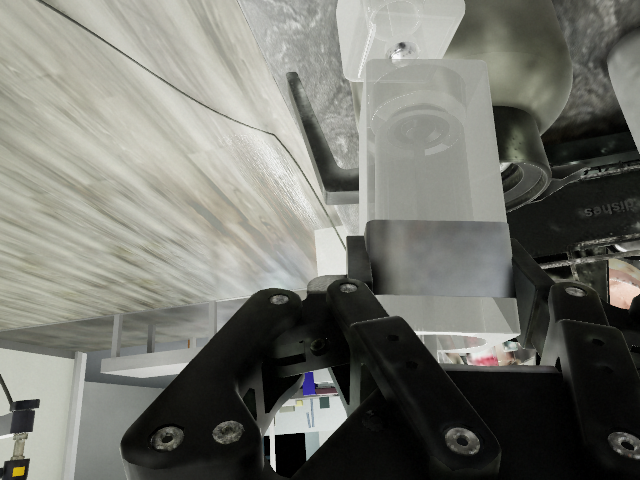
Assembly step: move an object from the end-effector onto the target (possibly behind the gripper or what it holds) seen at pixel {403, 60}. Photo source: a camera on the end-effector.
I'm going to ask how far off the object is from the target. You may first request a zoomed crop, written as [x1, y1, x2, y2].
[320, 0, 520, 200]
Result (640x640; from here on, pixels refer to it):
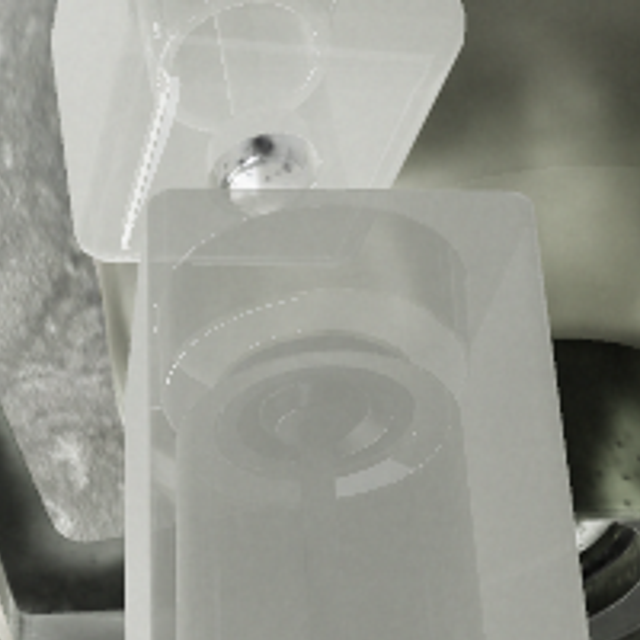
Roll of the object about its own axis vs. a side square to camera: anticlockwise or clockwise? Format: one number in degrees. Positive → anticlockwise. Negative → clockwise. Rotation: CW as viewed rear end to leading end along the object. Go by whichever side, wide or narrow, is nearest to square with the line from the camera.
-12
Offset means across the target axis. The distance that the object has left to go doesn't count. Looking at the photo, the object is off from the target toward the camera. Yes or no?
Yes
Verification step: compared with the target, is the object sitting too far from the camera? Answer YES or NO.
NO
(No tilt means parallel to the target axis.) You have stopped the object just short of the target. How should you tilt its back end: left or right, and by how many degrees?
Right, 6°
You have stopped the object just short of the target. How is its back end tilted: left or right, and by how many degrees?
Left, 6°
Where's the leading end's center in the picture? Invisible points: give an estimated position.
(308, 311)
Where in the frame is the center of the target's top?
(266, 192)
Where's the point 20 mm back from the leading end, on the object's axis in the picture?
(315, 438)
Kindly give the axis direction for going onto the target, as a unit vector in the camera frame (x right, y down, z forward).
[-0.08, -0.93, 0.37]
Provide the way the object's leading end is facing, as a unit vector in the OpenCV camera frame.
[0.03, -0.93, 0.36]
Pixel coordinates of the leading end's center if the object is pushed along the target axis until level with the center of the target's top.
(280, 167)
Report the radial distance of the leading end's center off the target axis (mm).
5
